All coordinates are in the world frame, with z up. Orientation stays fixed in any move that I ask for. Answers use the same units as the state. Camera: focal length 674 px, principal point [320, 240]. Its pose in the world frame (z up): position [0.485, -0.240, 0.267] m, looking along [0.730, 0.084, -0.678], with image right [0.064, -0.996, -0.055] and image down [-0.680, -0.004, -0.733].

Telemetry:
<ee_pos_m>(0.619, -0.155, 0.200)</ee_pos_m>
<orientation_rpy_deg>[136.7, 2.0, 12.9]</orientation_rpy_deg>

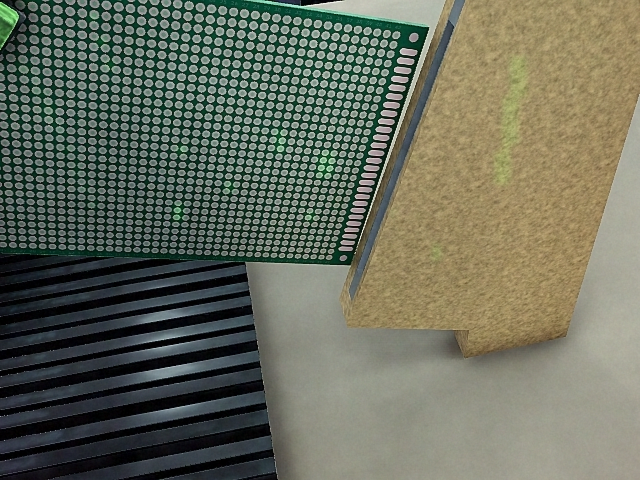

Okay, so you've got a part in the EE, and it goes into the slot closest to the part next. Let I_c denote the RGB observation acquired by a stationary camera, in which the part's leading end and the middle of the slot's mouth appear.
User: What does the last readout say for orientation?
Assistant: [136.7, 2.0, 12.9]
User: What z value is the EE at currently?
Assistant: 0.200 m
